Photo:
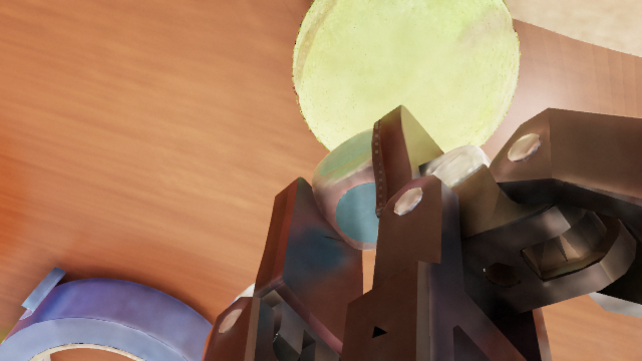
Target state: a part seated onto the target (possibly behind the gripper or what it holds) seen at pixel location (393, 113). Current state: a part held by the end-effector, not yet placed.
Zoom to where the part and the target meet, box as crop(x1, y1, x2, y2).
crop(240, 20, 490, 270)
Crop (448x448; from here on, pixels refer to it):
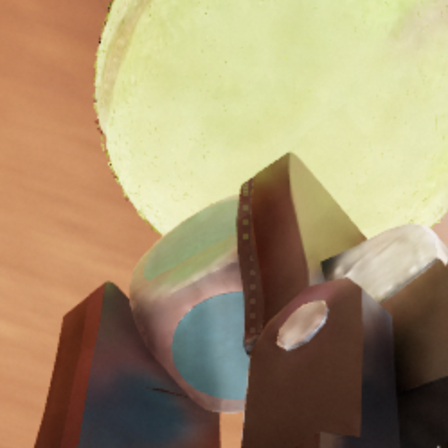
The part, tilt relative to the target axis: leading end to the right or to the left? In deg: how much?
Left, 3.6°
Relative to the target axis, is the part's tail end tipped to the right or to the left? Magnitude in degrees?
Right, 3.6°
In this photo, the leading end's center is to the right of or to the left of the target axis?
Left
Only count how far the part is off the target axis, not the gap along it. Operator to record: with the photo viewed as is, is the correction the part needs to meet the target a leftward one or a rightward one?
Rightward
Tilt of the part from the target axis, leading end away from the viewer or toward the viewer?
Away
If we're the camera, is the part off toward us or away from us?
away from us
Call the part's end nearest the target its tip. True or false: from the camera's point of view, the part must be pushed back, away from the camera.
False
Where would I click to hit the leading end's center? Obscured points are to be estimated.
[243, 261]
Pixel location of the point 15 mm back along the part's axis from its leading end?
[239, 317]
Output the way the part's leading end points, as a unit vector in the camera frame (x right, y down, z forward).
[0.10, -0.45, 0.89]
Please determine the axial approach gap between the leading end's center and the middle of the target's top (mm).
23.9 mm
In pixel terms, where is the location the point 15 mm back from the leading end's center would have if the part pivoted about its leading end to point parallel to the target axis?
[229, 325]
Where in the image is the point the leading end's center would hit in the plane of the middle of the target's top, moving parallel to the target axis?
[261, 177]
